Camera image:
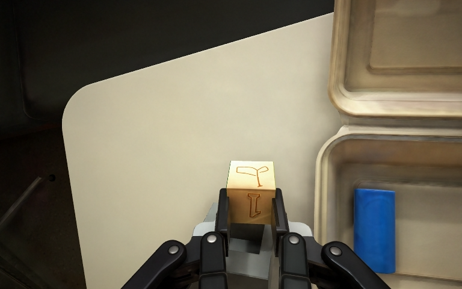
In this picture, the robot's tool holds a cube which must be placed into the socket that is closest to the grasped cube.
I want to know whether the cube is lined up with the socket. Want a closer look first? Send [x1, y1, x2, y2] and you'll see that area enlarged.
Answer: [180, 150, 300, 270]
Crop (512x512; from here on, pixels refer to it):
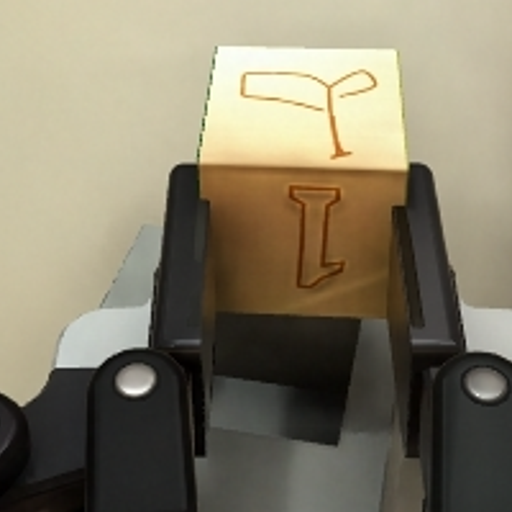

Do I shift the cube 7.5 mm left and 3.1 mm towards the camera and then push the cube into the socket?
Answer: No. Swing the cube's rear end 8.4 degrees away from the camera, pivoting on its leading end. Turn it 8.2 degrees clockwise, as seen from its rear end. Then make that move, and guide it straight in.

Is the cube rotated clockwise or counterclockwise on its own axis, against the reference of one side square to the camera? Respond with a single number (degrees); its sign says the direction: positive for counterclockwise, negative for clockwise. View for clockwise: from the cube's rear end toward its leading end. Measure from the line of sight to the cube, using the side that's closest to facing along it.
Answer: -1.5

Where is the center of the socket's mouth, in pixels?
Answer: [260, 364]

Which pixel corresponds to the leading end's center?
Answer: [304, 248]

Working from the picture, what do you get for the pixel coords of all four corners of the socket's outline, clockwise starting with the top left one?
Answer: [196, 296], [362, 318], [338, 446], [147, 416]

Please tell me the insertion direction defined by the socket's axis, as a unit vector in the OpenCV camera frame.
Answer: [0.03, 0.93, 0.37]

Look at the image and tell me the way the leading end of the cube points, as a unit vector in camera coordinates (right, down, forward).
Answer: [0.04, 0.87, 0.50]

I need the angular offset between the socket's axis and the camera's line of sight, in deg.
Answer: 49.0 degrees

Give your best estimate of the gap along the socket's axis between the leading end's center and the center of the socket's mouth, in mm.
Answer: 21.3 mm

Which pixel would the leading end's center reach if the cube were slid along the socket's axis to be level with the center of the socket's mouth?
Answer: [304, 352]
